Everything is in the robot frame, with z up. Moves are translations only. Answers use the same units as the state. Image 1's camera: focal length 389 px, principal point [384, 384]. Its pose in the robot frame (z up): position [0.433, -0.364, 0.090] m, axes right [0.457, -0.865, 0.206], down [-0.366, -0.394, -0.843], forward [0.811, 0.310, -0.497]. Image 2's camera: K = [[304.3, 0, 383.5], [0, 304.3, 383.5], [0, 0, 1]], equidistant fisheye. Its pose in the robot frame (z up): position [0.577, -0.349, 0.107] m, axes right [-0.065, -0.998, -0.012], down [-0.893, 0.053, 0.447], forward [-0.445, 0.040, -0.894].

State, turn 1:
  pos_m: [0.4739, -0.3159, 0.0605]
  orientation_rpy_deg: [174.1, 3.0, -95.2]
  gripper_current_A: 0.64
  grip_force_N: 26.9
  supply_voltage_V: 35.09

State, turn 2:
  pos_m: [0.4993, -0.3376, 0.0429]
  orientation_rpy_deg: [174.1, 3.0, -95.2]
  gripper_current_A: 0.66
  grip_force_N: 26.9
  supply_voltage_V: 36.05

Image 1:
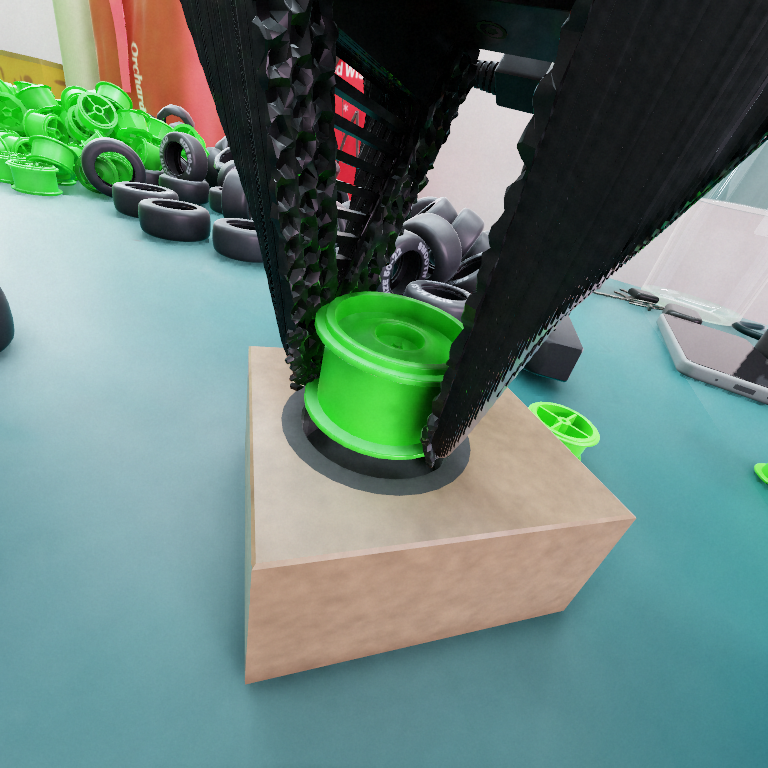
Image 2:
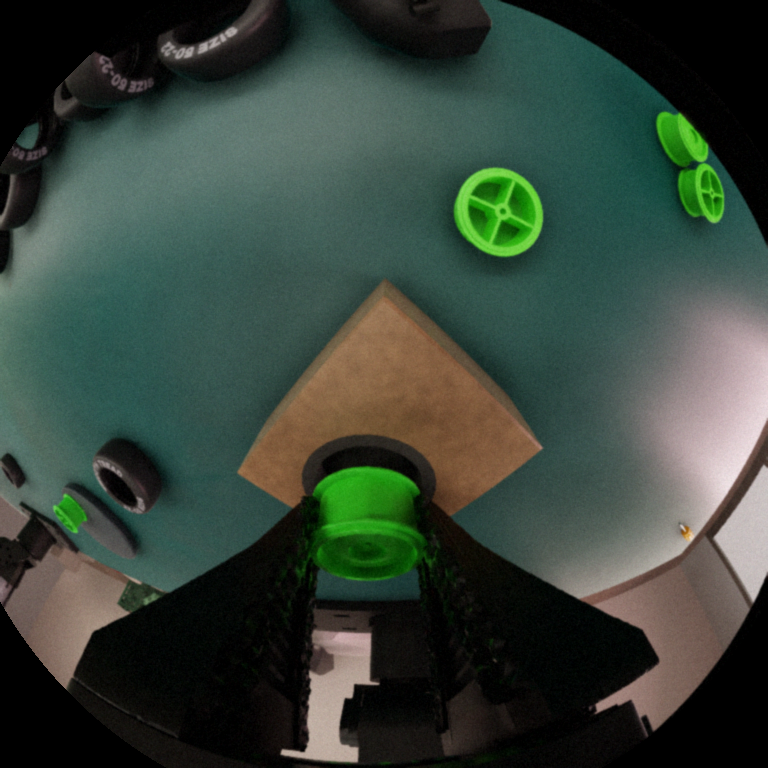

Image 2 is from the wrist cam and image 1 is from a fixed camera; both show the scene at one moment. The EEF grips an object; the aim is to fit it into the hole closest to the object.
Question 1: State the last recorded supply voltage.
36.05 V
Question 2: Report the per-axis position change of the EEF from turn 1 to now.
[0.0254, -0.0217, -0.0176]
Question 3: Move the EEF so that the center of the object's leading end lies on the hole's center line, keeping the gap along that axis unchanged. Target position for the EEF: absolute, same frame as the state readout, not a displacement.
[0.5002, -0.3380, 0.0429]
